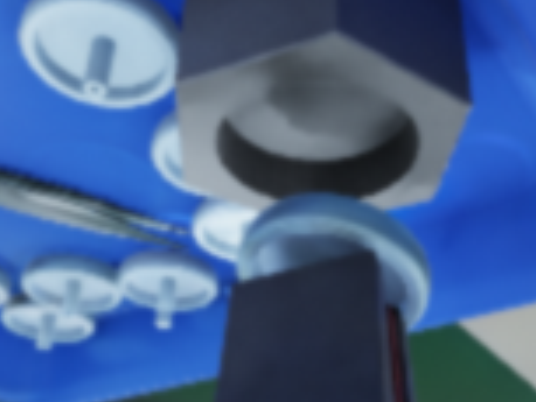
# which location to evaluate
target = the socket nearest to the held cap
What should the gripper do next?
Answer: Tilt the held cap's rear end 13 degrees right and 12 degrees away from the camera, pivoting on its leading end. Move the held cap 3.4 mm left. Then push it straight in.
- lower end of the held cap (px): (337, 258)
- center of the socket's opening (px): (317, 149)
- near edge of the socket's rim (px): (316, 79)
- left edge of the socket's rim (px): (215, 149)
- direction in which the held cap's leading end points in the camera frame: [0.22, -0.74, 0.64]
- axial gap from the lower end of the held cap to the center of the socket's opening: 24.1 mm
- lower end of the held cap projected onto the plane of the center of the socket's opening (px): (336, 144)
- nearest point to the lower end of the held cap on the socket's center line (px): (317, 263)
